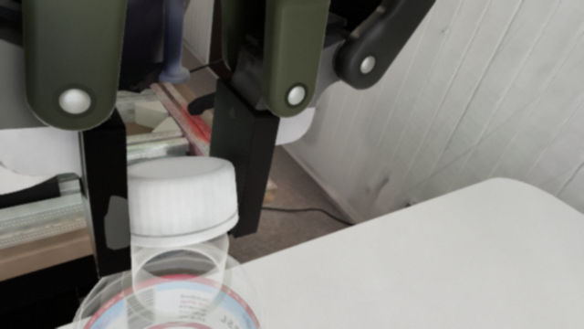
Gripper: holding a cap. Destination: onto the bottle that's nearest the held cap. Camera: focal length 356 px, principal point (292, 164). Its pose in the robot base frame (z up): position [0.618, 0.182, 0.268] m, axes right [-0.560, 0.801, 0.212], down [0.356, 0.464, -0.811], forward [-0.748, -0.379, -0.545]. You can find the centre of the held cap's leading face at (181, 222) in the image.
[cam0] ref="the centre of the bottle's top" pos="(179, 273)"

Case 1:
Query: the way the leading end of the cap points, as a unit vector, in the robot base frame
[0.16, 0.39, -0.91]
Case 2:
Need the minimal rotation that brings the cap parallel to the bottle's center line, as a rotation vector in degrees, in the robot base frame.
[-23, 9, 0]
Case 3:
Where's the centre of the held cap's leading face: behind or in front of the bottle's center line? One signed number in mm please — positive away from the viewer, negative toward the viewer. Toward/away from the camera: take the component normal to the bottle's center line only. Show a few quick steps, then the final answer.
Leading end at (181, 222), bottle at (179, 273)
Gap along the axis ≈ 20.7 mm
Pushed straight on, it lands at (178, 275)
Its miss has a component of 1.5 px toward the viewer
Scale that way ≈ 2.93 px/mm
Offset = 1.5 / 2.93 = 0.5 mm
=> -0.5
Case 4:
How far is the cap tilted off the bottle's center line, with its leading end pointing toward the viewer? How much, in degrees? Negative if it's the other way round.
23
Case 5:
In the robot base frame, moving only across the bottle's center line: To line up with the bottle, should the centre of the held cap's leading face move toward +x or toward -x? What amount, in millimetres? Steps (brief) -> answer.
Move to the right ≈ 0.3 mm, along [-0.73, 0.68, 0.00]
Move away from the viewer ≈ 0.5 mm, along [-0.68, -0.73, 0.00]
x: 0.3 × -0.73 + 0.5 × -0.68 = -0.6 mm
=> 0.6 mm -x
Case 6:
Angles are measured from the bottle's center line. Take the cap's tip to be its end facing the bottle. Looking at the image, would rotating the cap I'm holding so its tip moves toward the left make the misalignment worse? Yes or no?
No
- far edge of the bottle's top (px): (181, 234)
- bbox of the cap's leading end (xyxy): [119, 203, 238, 247]
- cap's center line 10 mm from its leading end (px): (177, 183)
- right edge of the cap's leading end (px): (238, 215)
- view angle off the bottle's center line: 38°
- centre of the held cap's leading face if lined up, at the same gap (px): (182, 220)
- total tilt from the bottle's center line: 25°
